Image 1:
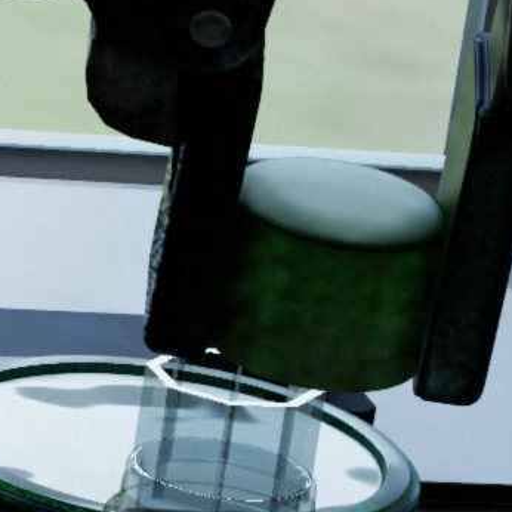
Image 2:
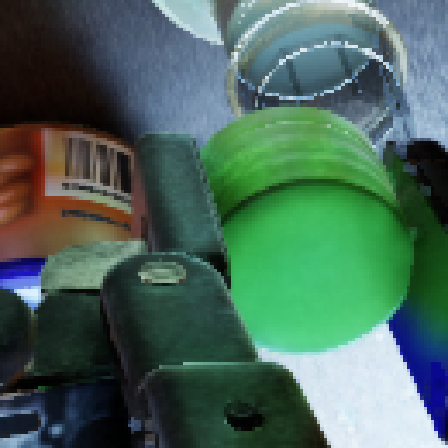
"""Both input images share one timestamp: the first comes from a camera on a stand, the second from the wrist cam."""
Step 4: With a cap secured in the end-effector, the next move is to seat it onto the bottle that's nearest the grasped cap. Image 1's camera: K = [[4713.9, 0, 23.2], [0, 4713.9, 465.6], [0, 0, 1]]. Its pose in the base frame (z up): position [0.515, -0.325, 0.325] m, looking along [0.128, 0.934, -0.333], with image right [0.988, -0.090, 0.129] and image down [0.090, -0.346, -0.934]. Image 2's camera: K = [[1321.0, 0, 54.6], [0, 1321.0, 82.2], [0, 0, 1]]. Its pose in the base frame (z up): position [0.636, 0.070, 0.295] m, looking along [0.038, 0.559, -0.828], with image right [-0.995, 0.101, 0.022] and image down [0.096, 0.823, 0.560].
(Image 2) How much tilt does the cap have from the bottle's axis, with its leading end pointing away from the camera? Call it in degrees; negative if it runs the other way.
7
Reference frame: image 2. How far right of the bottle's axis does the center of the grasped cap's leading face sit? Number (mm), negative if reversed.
-9
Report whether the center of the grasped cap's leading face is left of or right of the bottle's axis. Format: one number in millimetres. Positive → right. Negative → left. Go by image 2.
-9
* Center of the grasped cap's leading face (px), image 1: (312, 342)
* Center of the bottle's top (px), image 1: (236, 377)
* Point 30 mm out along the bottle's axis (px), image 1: (275, 124)
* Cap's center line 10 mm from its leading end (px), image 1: (328, 263)
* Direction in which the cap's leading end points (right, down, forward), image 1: [-0.15, 0.88, 0.45]
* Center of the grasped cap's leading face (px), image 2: (283, 192)
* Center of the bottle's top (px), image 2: (342, 154)
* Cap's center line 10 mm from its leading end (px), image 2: (296, 235)
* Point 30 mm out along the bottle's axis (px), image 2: (397, 318)
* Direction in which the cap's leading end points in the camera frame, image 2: [0.00, -0.45, 0.89]
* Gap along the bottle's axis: 4 mm
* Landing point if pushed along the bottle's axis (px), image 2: (277, 171)
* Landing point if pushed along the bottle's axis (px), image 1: (306, 379)
